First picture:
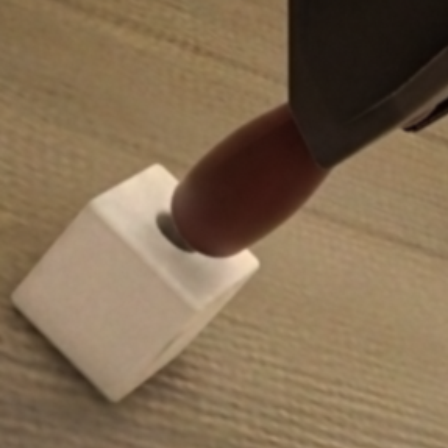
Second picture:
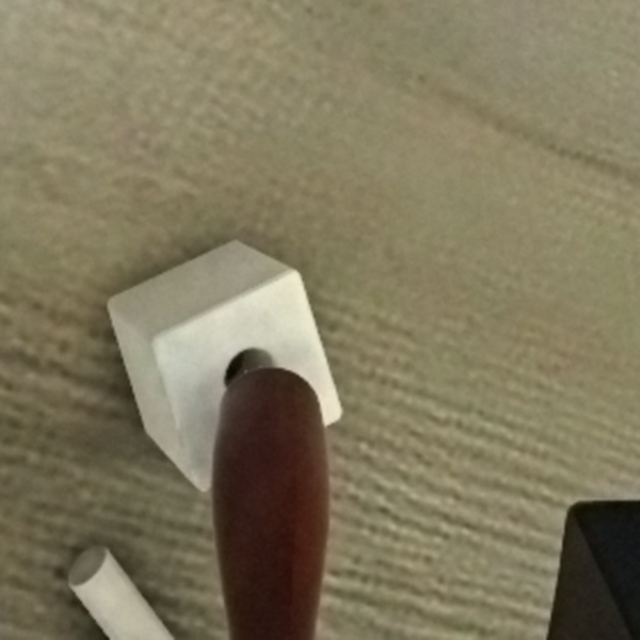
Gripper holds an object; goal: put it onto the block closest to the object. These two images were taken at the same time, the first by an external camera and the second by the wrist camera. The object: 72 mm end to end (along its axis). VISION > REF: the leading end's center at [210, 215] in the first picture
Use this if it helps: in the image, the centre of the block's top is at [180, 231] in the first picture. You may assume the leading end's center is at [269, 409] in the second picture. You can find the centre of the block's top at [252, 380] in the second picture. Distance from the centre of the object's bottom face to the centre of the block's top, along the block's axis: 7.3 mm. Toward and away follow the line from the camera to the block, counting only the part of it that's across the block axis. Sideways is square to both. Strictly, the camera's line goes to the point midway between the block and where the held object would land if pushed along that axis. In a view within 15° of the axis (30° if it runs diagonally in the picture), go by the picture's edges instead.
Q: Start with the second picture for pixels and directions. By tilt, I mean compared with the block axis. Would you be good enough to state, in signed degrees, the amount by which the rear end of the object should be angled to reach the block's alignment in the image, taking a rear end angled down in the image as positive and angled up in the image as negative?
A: -28°
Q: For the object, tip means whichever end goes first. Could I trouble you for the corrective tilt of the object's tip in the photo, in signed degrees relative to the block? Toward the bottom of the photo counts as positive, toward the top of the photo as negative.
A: +28°
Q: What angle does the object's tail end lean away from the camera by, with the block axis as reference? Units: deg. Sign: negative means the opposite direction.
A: -7
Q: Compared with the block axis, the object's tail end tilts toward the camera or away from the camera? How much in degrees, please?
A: Toward, 7°
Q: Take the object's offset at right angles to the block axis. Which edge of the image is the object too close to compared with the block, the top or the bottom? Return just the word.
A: bottom
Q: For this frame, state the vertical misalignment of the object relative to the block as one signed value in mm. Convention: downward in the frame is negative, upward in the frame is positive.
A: -2 mm
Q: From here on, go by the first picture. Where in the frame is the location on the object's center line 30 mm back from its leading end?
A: [289, 153]
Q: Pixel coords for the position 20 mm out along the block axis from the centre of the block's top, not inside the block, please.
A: [244, 159]
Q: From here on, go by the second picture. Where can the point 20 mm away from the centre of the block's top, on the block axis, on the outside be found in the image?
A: [304, 419]
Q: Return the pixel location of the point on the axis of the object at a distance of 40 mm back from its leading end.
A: [278, 604]
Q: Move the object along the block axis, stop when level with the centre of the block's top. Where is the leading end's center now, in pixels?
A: [251, 395]
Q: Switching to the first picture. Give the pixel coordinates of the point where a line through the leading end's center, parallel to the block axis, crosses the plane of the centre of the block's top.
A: [187, 241]
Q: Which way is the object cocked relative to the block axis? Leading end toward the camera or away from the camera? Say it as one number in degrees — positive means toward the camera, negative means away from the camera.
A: -28
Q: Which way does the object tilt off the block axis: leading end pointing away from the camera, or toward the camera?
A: Away
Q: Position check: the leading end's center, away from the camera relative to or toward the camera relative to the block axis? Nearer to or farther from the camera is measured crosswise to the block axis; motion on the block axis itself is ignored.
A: Toward
